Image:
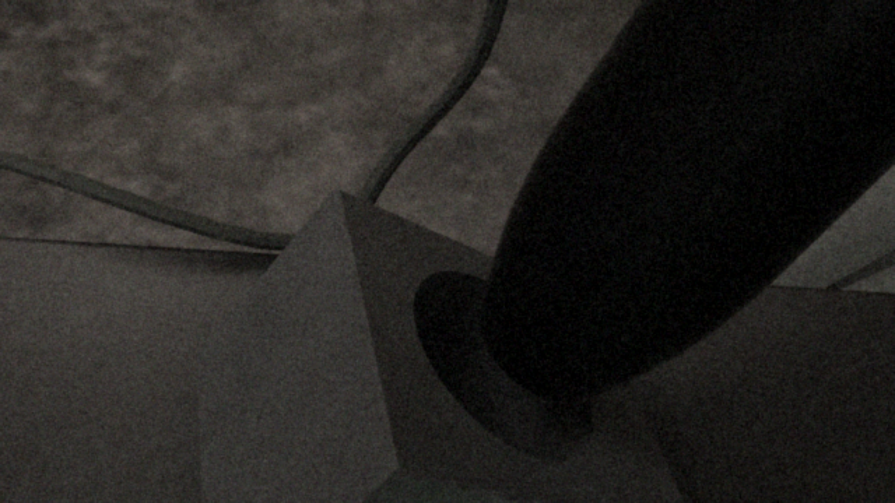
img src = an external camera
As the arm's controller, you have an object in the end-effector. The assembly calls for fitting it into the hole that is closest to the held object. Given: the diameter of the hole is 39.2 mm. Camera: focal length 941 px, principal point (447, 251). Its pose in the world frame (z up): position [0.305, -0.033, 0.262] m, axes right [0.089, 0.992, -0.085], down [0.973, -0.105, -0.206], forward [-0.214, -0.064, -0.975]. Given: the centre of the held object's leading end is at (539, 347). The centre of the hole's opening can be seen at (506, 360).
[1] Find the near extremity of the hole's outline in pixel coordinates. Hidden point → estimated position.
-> (458, 403)
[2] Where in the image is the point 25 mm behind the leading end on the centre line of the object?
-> (620, 252)
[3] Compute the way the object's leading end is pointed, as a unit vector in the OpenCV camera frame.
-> [-0.44, 0.65, 0.62]
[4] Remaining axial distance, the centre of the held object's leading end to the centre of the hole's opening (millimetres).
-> 3.6 mm
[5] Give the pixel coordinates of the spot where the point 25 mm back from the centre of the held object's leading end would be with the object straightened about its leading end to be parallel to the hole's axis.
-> (643, 254)
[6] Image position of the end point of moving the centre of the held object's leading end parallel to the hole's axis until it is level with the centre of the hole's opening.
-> (525, 359)
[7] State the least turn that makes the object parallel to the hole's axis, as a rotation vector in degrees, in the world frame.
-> [-12, -5, -4]
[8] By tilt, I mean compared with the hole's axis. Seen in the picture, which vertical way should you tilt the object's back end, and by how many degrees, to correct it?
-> Down, 6°
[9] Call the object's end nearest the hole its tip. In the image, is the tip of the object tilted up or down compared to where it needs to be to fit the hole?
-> down
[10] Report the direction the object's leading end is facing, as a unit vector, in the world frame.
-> [0.46, -0.54, -0.70]
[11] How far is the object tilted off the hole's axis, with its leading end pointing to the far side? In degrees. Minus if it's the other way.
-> 12
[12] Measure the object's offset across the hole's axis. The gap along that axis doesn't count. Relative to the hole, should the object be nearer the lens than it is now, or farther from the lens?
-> Nearer
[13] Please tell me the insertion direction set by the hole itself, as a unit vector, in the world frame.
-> [0.47, -0.71, -0.53]
